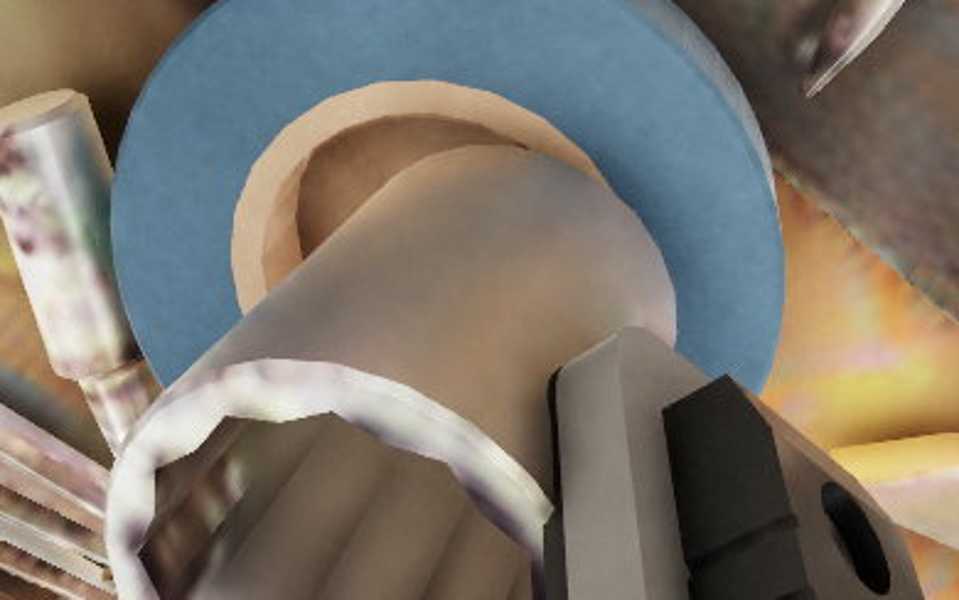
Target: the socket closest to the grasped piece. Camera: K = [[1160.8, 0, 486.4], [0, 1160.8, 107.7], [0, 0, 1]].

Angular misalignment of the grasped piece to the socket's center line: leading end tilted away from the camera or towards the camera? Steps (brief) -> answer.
Leading end at (506, 304)
30 mm back along its center line: (393, 501)
If it were straight, that would be at (438, 506)
The difference has a component of 15.3 px away from the camera
At about 11.42 px/mm, that's 15.3 / 11.42 = 1.3 mm
Its back end leans asin(1.3 / 30) = 2° that way, so its leading end points towards the camera
Final answer: Towards
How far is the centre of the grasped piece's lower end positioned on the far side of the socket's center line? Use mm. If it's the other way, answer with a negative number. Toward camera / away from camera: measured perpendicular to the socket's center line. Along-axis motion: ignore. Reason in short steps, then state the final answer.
Leading end at (506, 304), socket at (430, 280)
Gap along the axis ≈ 3.8 mm
Pushed straight in, it lands at (512, 285)
Its miss has a component of 26.7 px towards the camera
Scale that way ≈ 8.95 px/mm
Offset = 26.7 / 8.95 = 3.0 mm
Final answer: -3.0
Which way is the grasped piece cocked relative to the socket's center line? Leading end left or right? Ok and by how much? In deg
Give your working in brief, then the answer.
Leading end at (506, 304)
30 mm back along its center line: (393, 501)
If it were straight, that would be at (438, 506)
The difference has a component of 43.5 px left
At about 14.13 px/mm, that's 43.5 / 14.13 = 3.1 mm
Its back end leans asin(3.1 / 30) = 6° that way, so its leading end points right
Final answer: Right, 6 degrees
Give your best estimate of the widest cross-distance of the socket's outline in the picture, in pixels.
355 px
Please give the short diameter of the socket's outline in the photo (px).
310 px
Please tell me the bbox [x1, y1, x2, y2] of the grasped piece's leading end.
[347, 144, 677, 451]
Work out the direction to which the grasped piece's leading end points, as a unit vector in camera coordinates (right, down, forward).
[0.28, -0.32, 0.91]
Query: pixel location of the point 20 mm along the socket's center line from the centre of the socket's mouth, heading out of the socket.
(377, 390)
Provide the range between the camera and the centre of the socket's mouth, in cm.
11.6 cm
